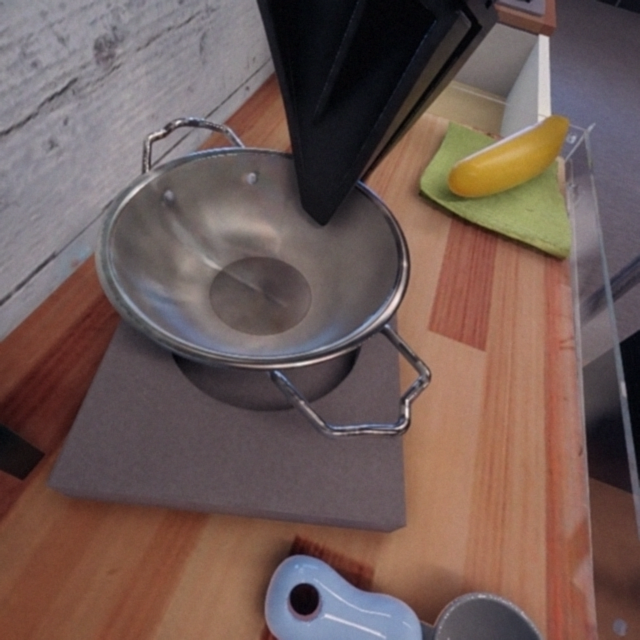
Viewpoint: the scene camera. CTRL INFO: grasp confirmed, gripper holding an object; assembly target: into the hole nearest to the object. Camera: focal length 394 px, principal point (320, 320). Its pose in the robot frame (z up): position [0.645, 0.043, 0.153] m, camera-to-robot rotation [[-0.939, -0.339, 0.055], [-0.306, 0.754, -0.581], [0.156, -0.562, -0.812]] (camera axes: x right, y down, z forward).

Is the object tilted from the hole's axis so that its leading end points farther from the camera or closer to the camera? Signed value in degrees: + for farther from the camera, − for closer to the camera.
-1

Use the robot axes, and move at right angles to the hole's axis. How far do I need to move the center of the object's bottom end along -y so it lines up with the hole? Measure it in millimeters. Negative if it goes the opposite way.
0.4

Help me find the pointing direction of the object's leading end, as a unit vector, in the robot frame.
[-0.01, 0.01, -1.00]

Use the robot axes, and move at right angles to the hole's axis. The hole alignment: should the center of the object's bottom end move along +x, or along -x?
-x

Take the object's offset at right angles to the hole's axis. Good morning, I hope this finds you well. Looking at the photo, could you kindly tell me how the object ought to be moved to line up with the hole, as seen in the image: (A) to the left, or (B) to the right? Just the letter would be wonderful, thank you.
B

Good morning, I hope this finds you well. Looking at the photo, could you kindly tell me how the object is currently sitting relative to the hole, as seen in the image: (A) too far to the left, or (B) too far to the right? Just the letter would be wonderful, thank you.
A

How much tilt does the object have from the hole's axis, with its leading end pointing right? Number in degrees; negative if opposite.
0

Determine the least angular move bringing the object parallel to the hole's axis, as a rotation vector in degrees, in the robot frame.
[-1, -1, 0]

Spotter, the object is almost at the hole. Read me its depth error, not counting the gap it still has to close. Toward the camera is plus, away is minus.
-0.9 mm
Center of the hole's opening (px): (268, 318)
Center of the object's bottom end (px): (260, 294)
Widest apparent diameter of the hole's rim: 197 px
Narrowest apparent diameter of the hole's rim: 162 px
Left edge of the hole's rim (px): (167, 311)
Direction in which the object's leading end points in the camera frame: [-0.15, 0.58, 0.80]
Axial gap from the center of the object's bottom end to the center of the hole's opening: 14.7 mm
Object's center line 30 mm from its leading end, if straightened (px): (263, 236)
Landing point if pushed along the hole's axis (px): (259, 316)
